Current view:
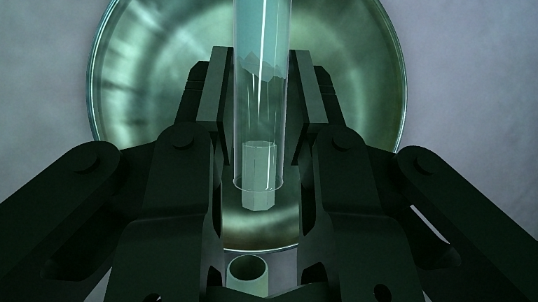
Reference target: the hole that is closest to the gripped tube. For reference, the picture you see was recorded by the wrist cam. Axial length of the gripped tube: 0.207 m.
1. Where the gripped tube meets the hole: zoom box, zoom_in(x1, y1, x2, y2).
zoom_in(120, 22, 400, 302)
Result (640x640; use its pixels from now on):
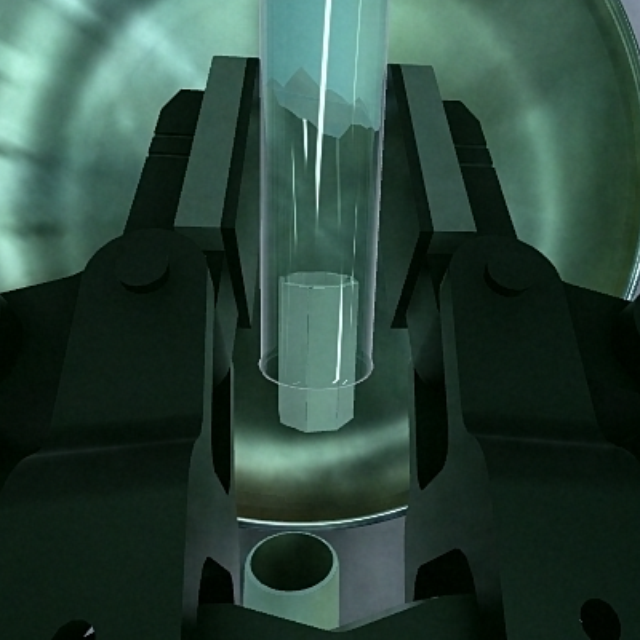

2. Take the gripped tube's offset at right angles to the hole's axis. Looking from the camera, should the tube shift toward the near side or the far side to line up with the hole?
Near side

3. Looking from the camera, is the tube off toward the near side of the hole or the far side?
Far side

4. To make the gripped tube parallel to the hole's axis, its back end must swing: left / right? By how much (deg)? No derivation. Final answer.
0 degrees

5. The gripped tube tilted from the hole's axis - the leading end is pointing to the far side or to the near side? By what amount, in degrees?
Far side, 4 degrees

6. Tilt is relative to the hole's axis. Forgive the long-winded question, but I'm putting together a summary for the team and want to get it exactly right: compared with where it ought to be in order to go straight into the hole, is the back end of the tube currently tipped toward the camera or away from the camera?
Toward
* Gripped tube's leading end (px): (315, 413)
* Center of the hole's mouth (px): (292, 559)
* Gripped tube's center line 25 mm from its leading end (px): (318, 285)
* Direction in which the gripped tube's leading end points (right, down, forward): [-0.03, 0.97, 0.24]
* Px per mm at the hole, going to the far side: 3.6
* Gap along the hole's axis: 29 mm
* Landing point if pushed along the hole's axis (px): (311, 549)
